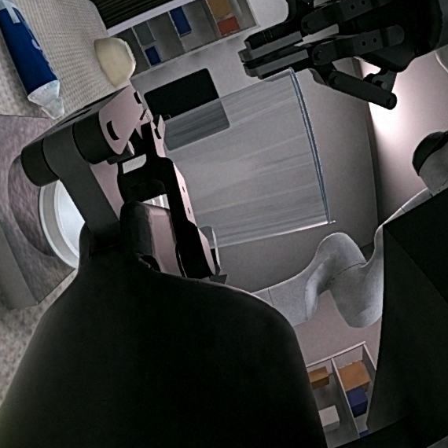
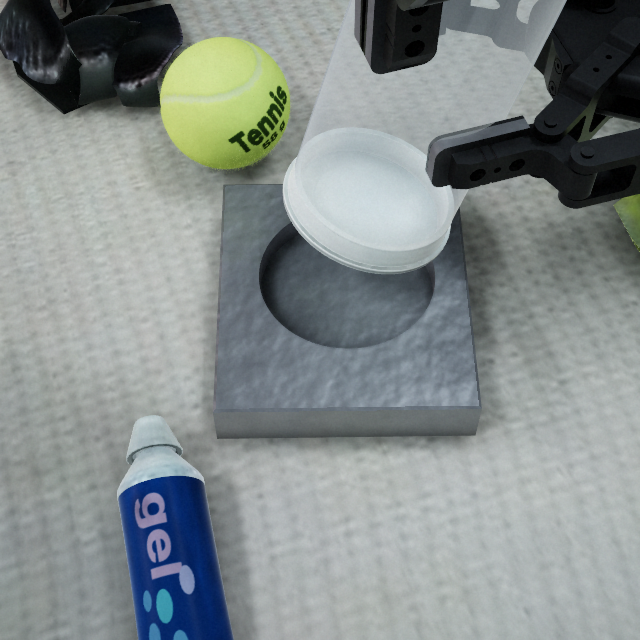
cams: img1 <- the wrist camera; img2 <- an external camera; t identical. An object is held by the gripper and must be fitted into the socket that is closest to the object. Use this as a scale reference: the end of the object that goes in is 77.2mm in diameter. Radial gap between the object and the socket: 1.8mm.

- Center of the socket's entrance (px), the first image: (44, 203)
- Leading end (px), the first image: (80, 213)
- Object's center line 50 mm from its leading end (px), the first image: (142, 199)
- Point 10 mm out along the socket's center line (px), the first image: (55, 199)
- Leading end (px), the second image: (366, 207)
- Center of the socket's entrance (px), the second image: (347, 274)
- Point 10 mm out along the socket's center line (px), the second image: (347, 261)
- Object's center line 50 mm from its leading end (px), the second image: (402, 124)
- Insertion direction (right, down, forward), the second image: [0.00, 0.56, 0.83]
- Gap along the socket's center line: 30 mm
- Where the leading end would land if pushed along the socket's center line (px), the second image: (364, 248)
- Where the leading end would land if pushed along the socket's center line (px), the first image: (46, 225)
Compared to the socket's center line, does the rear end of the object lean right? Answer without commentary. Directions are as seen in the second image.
Yes
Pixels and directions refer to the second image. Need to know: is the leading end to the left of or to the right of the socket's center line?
Right
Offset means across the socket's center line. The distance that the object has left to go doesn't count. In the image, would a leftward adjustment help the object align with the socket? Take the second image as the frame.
Yes
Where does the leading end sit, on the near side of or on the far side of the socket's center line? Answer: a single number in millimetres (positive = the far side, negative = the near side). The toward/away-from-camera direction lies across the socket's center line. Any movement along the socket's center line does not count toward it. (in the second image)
15
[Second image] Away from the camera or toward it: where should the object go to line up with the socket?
Toward it
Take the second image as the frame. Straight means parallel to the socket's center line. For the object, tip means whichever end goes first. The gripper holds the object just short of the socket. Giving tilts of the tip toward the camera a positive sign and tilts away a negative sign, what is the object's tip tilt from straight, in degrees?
+4.7°
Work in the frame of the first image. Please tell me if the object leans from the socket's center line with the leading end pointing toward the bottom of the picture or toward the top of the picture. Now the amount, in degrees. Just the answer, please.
Up, 4.5°
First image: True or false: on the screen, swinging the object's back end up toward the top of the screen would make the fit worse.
False
